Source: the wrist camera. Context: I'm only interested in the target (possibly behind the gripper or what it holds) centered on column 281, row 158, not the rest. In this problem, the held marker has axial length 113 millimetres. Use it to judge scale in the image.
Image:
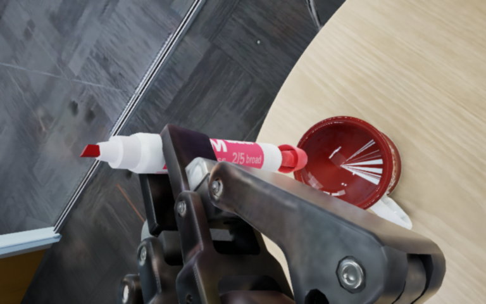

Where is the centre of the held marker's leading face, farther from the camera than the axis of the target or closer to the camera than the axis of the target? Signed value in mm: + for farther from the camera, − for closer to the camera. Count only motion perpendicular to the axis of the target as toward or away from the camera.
3

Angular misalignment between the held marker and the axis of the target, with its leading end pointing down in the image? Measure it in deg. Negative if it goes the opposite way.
0
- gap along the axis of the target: 10 mm
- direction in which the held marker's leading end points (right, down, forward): [0.66, 0.04, 0.75]
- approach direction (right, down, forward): [0.49, 0.03, 0.87]
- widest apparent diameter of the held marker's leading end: 30 px
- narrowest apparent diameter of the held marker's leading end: 24 px
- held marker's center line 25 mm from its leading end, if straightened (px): (250, 158)
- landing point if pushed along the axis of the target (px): (276, 159)
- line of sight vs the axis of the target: 23°
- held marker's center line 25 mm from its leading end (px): (242, 157)

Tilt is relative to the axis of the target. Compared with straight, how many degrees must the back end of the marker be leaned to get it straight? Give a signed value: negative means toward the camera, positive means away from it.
-12°
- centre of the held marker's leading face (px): (270, 158)
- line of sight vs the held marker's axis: 37°
